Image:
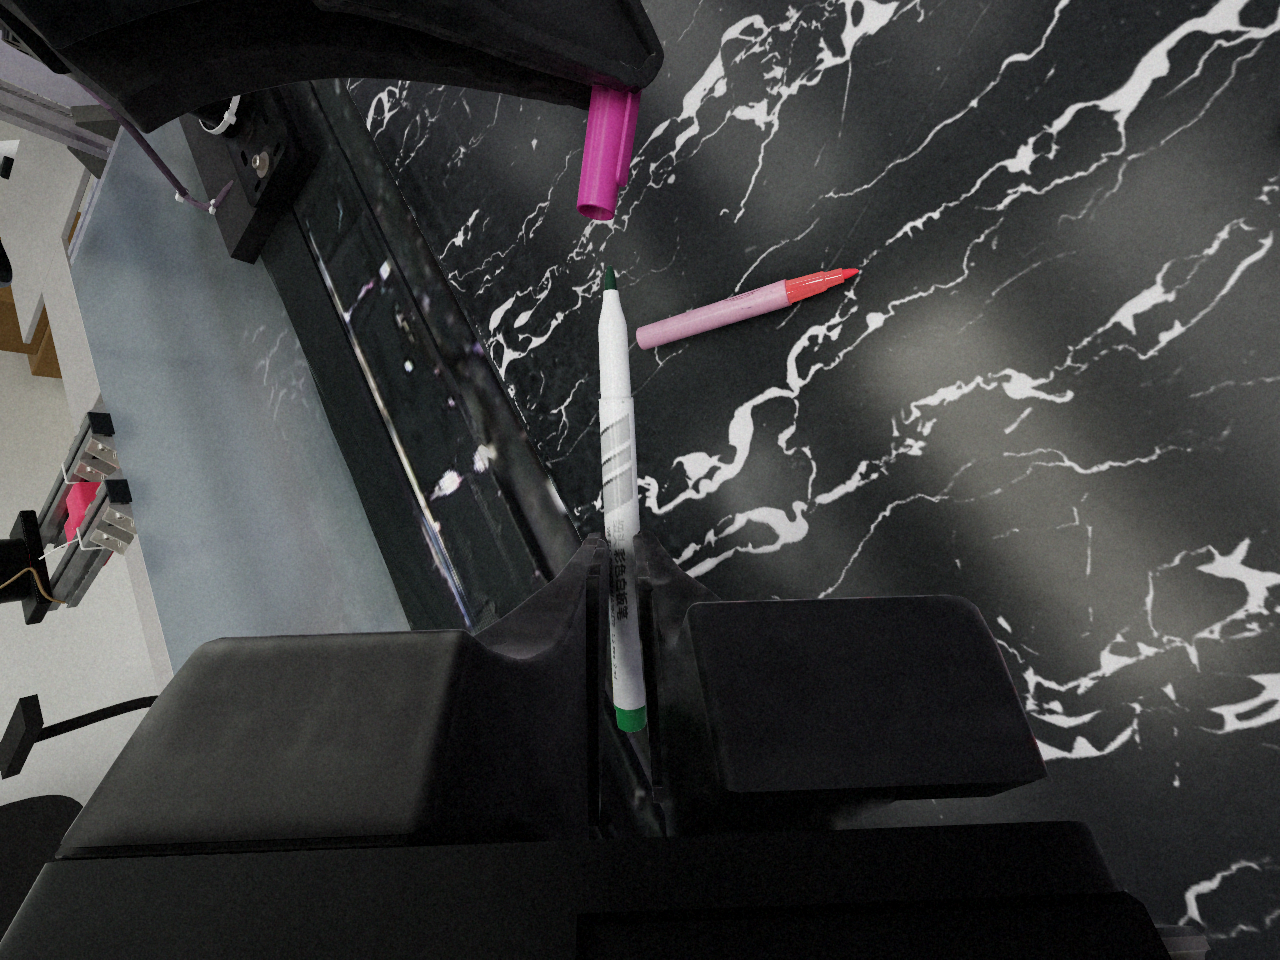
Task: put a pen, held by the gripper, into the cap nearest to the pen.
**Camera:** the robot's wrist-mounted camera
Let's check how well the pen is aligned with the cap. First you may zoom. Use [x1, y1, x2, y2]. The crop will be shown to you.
[510, 170, 720, 380]
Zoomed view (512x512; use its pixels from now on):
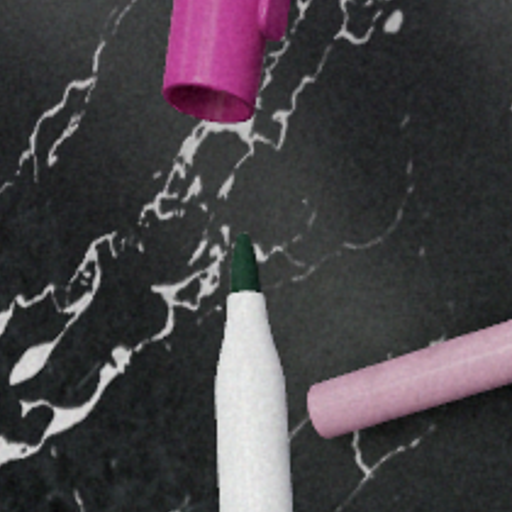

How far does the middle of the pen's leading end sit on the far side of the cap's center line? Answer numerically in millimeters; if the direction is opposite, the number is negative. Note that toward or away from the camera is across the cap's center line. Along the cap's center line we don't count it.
-6.0

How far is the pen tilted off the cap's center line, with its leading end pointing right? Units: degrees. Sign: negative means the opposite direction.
-12

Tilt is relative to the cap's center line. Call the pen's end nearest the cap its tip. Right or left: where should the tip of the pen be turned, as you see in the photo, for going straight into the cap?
right

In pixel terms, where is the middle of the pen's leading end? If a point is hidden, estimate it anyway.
(242, 232)

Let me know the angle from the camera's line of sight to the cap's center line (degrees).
70°

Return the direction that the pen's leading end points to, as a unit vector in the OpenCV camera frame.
[-0.04, -0.99, -0.13]

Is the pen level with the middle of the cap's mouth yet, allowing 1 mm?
No

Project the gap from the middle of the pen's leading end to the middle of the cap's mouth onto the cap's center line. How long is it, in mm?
14.9 mm

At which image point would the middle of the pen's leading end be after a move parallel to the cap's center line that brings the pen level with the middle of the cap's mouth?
(263, 95)

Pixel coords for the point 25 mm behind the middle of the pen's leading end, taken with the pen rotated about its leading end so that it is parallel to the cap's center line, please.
(209, 456)
